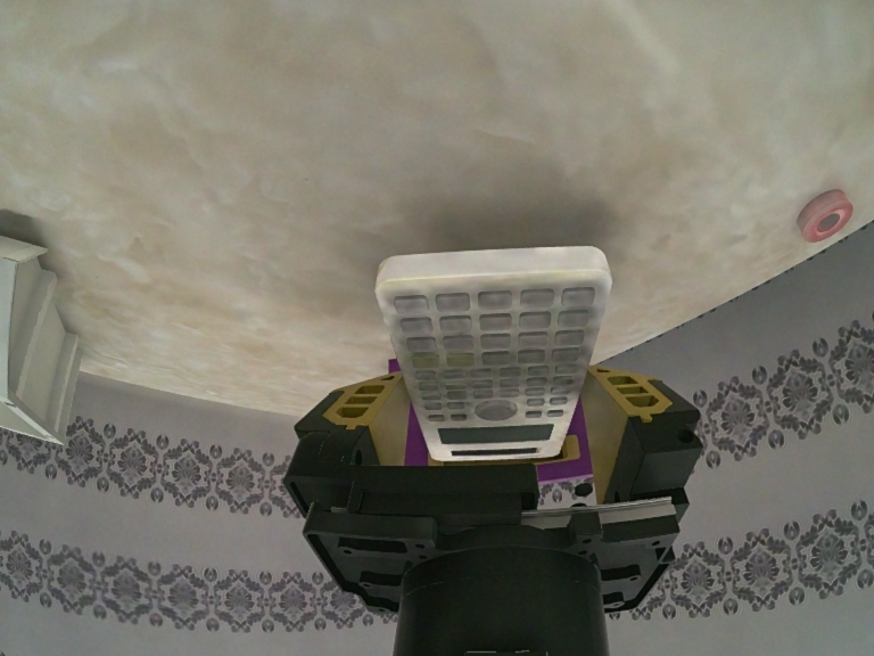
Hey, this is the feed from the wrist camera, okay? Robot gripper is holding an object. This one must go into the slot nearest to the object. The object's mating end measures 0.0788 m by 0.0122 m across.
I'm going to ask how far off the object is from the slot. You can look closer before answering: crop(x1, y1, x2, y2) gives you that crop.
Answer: crop(370, 190, 700, 520)
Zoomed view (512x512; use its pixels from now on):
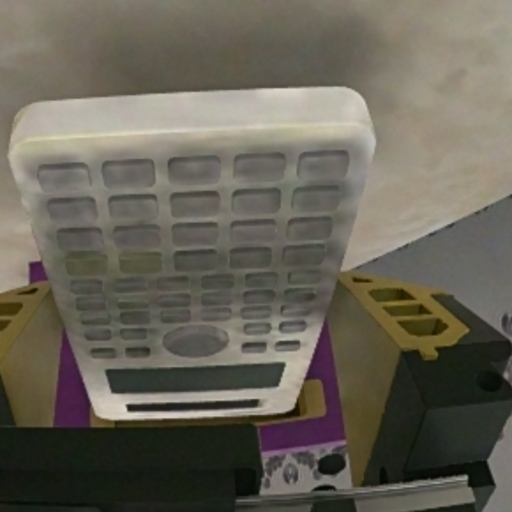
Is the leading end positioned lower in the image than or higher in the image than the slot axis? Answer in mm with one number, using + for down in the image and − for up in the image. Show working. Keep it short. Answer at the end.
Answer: Leading end at [194, 404], slot at [208, 412]
Gap along the axis ≈ 1.9 mm
Pushed straight in, it lands at [194, 405]
Its miss has a component of 7.2 px up in the image
Scale that way ≈ 2.41 px/mm
Offset = 7.2 / 2.41 = 3.0 mm
Final answer: -3.0
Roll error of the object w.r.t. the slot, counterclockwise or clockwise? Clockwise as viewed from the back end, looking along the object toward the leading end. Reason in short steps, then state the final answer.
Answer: Across its leading end, its midline runs from [103, 407] to [284, 400]
Matched to the slot, that would run from [103, 412] to [284, 394]
So it's rolled about 4° clockwise
Final answer: Clockwise
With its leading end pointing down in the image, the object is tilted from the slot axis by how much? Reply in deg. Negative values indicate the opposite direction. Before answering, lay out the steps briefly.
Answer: Leading end at [194, 404]
50 mm back along its center line: [194, 353]
If it were straight, that would be at [194, 379]
The difference has a component of 26.8 px up in the image
At about 2.92 px/mm, that's 26.8 / 2.92 = 9.2 mm
Its back end leans asin(9.2 / 50) = 11° that way, so its leading end points down in the image
Final answer: +11
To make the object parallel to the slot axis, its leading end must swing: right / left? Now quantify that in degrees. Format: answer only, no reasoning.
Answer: 1° right
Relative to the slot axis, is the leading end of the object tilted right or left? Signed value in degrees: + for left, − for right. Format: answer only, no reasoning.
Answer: +1
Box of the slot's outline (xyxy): [109, 384, 307, 437]
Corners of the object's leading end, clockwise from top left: [104, 393], [283, 386], [286, 414], [103, 420]
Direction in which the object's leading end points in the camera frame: [0.12, 0.60, 0.79]
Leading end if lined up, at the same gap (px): [208, 411]
